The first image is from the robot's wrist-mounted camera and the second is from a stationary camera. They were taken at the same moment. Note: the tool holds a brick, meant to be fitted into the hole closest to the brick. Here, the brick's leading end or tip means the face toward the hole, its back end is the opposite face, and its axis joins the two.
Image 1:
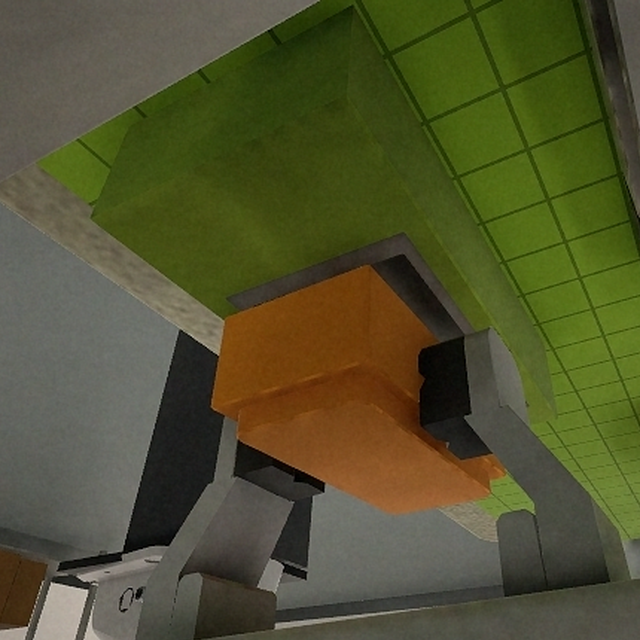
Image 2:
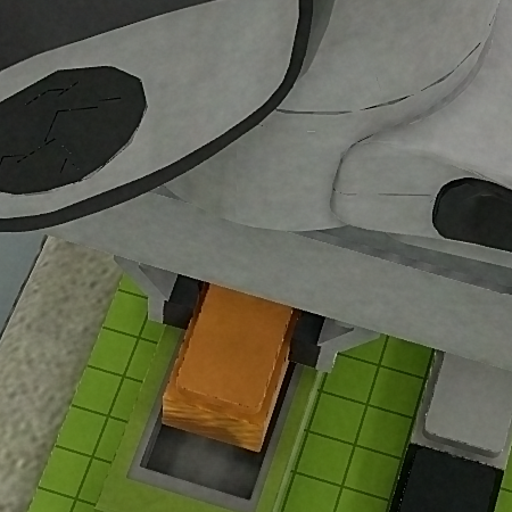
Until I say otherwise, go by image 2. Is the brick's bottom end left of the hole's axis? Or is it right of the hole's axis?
Right

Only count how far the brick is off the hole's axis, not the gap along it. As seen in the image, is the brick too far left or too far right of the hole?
Too far right

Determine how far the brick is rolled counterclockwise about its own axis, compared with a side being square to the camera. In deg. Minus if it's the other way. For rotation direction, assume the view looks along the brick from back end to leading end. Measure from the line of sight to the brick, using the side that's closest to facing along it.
-10.7

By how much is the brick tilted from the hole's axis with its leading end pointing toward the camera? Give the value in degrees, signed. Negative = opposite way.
-2.0

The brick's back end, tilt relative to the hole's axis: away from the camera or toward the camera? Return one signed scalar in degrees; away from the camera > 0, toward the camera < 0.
-2.0

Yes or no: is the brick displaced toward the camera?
No

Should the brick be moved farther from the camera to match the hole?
No
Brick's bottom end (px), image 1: (379, 366)
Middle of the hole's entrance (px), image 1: (400, 360)
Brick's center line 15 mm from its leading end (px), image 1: (381, 429)
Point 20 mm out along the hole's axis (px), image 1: (401, 437)
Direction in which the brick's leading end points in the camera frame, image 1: [-0.04, -0.83, 0.56]
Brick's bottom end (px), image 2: (239, 351)
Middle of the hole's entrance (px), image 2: (227, 391)
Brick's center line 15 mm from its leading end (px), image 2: (242, 329)
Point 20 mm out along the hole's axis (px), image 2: (230, 361)
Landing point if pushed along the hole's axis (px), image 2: (238, 363)
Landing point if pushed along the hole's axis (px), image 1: (380, 337)

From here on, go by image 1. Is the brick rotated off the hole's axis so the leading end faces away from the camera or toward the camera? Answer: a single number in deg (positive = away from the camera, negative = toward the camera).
-1.5
